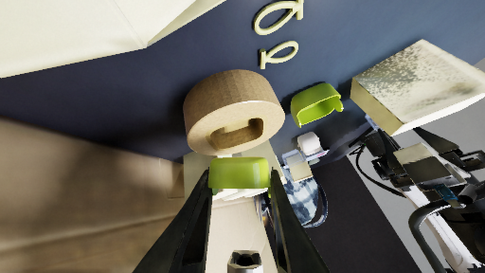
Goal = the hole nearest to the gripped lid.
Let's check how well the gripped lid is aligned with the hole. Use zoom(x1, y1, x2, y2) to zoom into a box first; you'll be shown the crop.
zoom(170, 60, 300, 190)
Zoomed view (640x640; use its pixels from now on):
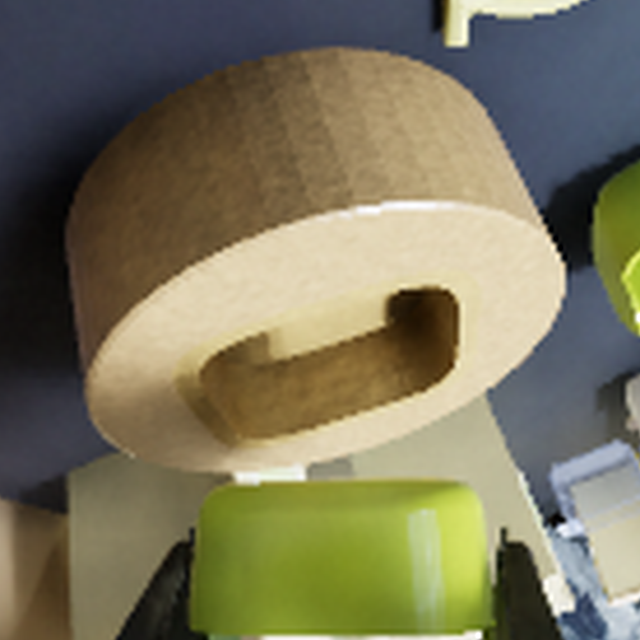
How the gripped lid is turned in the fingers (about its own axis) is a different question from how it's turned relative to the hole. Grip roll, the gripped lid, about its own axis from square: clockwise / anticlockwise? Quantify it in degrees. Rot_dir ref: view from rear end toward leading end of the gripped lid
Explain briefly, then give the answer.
Across its leading end, its midline runs from (235, 483) to (468, 476)
Square in the fingers, that would run from (230, 483) to (468, 476)
So it's rolled about 7° anticlockwise
So: Anticlockwise, 7°
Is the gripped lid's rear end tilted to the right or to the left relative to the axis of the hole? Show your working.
Leading end at (347, 480)
20 mm back along its center line: (350, 604)
If it were straight, that would be at (382, 598)
The difference has a component of 34.2 px to the left
At about 6.26 px/mm, that's 34.2 / 6.26 = 5.5 mm
Its rear end leans asin(5.5 / 20) = 16° that way, so its leading end points to the right
So: Left
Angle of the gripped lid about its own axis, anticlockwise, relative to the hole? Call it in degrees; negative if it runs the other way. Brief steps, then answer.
Across its leading end, its midline runs from (235, 483) to (468, 476)
Matched to the hole, that would run from (229, 483) to (468, 476)
So it's rolled about 8° anticlockwise
So: 8
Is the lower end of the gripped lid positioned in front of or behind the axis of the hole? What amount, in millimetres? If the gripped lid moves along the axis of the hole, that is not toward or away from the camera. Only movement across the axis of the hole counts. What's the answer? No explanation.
In front, 4.2 mm
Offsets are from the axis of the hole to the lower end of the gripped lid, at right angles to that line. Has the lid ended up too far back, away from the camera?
No
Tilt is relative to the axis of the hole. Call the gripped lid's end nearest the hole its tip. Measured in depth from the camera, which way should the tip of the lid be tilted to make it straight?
Away from the camera
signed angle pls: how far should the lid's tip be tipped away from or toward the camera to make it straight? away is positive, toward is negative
+16°
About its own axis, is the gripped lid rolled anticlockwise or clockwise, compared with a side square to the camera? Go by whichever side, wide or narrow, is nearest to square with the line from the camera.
Anticlockwise
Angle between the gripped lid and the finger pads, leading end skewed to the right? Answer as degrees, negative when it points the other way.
0
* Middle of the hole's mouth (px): (338, 372)
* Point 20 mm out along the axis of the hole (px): (369, 470)
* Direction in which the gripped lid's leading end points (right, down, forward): [-0.02, -0.98, 0.17]
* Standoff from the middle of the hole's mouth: 21.8 mm
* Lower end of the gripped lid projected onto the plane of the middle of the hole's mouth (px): (314, 369)
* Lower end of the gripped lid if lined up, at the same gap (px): (372, 480)
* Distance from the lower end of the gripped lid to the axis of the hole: 5.9 mm
